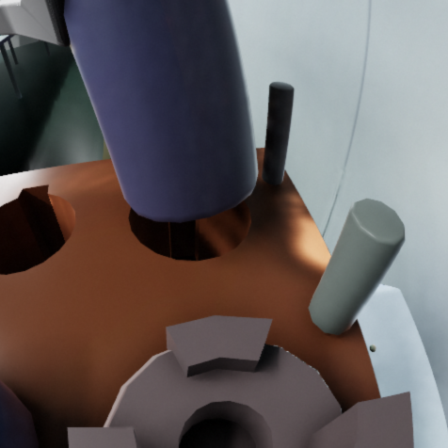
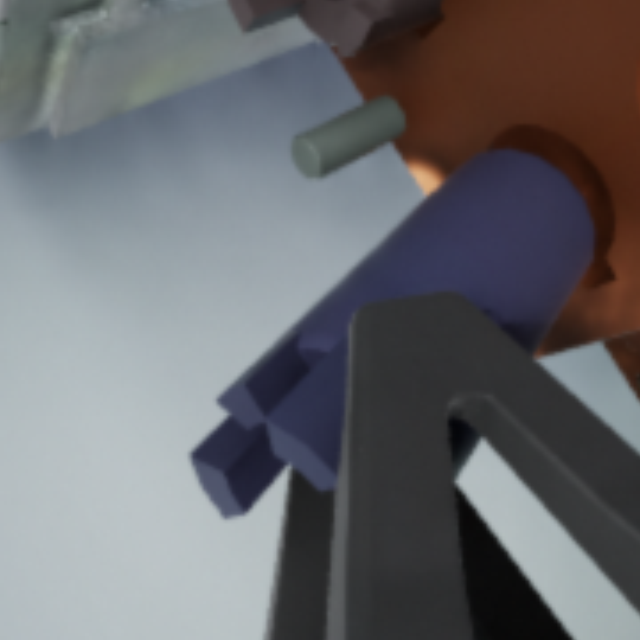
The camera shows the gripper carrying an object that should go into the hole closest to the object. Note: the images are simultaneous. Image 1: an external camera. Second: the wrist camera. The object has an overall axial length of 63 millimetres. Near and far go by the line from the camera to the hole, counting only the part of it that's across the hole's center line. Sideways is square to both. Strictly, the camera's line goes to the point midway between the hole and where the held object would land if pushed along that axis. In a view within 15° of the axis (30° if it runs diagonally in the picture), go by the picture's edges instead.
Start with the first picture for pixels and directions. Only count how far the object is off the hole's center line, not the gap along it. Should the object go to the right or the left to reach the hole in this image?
The left

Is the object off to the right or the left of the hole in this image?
The right

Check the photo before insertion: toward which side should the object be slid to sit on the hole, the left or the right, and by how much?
The left, 0.7 mm

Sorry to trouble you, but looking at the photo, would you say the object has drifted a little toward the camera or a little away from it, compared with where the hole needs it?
toward

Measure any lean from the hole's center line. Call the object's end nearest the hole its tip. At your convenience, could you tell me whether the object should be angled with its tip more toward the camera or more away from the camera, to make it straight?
Away

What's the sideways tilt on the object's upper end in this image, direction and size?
Left, 9°

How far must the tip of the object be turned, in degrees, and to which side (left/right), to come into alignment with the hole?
9 degrees, left
